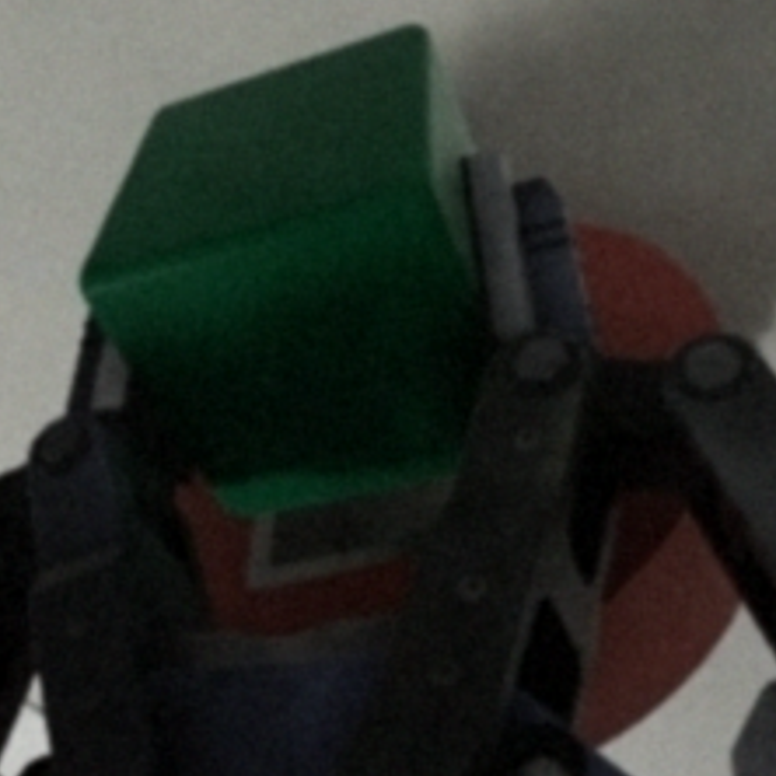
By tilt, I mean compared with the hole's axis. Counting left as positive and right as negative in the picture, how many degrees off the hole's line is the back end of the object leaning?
-4.2°
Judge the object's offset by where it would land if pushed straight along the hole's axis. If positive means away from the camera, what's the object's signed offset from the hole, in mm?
-3.8 mm
